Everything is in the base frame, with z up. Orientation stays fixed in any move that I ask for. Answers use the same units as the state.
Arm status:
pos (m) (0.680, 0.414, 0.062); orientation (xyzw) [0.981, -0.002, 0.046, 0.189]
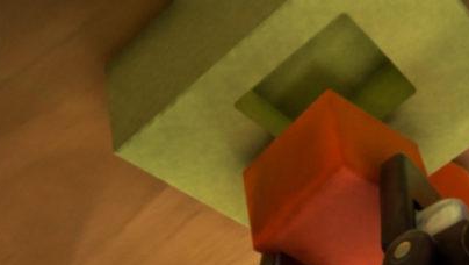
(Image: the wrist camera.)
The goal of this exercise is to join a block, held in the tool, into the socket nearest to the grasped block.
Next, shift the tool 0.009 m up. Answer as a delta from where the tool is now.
(0.000, 0.000, 0.009)
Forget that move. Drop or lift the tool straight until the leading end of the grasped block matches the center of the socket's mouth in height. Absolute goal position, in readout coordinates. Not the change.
(0.680, 0.414, 0.057)
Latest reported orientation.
[0.981, -0.002, 0.046, 0.189]
